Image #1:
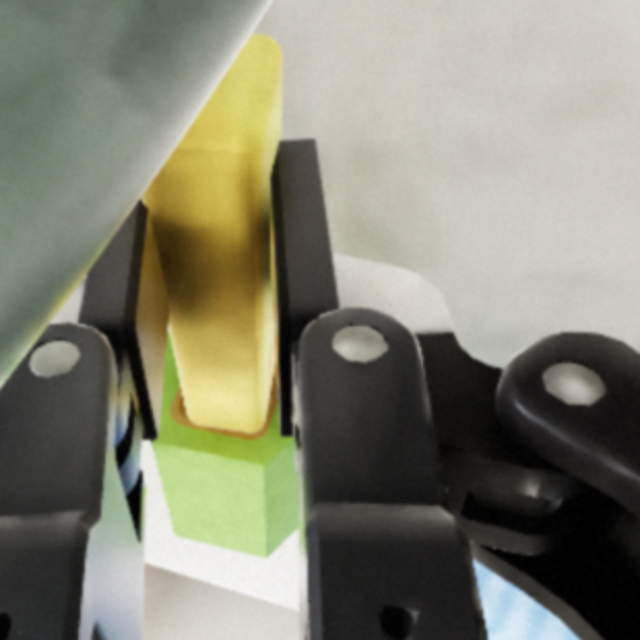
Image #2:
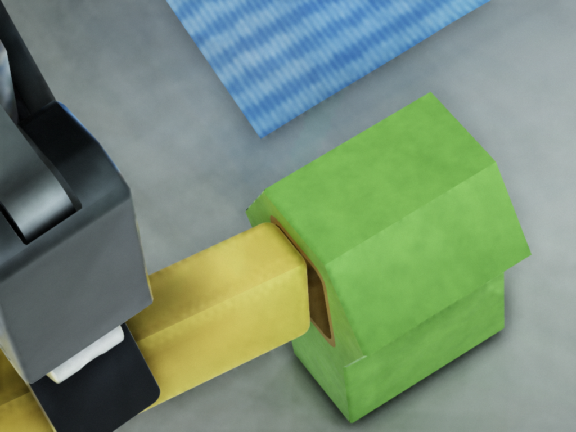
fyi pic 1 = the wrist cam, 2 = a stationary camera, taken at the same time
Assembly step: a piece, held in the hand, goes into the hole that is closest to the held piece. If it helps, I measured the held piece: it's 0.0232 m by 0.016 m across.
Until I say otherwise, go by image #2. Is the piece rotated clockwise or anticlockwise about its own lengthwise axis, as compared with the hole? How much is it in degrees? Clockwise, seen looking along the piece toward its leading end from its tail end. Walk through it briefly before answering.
Across its leading end, its midline runs from (275, 251) to (312, 296)
Matched to the hole, that would run from (275, 249) to (312, 298)
So it's rolled about 5° anticlockwise
Answer: Anticlockwise, 5°

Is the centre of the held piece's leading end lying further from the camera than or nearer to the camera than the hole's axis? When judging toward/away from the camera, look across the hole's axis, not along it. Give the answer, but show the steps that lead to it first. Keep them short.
Image #2: leading end at (294, 274), hole at (303, 282)
Image #1: leading end at (233, 384), hole at (233, 376)
Let g be the gap along the axis, d the offset away from image #2's camera, and s the offset downward in image #2
s ≈ -2.4 mm
In image #2 it looks 0.7 mm out along the axis: 0.97 g + 0.24 d = 0.7
In image #1 it looks 0.0 mm across the axis (right is positive): 0.77 d - 0.63 s = 0.0
Solving: g = 1.2 mm, d = -2.0 mm
Answer: Nearer

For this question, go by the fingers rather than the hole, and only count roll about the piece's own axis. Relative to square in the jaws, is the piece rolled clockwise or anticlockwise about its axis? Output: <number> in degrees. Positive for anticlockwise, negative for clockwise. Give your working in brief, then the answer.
Across its leading end, its midline runs from (275, 251) to (312, 296)
Square in the fingers, that would run from (276, 256) to (312, 291)
So it's rolled about 11° clockwise
Answer: -11

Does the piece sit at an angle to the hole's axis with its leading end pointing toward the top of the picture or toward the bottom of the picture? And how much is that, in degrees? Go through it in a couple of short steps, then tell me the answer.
Leading end at (294, 274)
50 mm back along its center line: (79, 374)
If it were straight, that would be at (87, 398)
The difference has a component of 24.0 px toward the top of the picture
At about 4.97 px/mm, that's 24.0 / 4.97 = 4.8 mm
Its tail end leans asin(4.8 / 50) = 6° that way, so its leading end points toward the bottom of the picture
Answer: Down, 6°

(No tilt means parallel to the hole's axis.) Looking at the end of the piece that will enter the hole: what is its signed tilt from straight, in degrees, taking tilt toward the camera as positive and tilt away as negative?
-5°

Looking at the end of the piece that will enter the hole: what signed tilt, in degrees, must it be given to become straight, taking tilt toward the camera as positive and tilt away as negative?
5°
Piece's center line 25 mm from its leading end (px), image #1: (227, 315)
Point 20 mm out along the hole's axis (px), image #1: (227, 312)
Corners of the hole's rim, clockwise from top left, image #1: (208, 325), (288, 339), (260, 434), (173, 416)
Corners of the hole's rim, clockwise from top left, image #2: (272, 218), (321, 277), (332, 344), (285, 286)
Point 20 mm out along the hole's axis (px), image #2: (222, 330)
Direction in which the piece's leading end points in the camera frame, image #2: [0.86, -0.40, 0.32]
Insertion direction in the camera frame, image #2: [0.83, -0.49, 0.25]
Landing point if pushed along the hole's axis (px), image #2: (299, 271)
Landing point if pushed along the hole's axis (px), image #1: (233, 388)
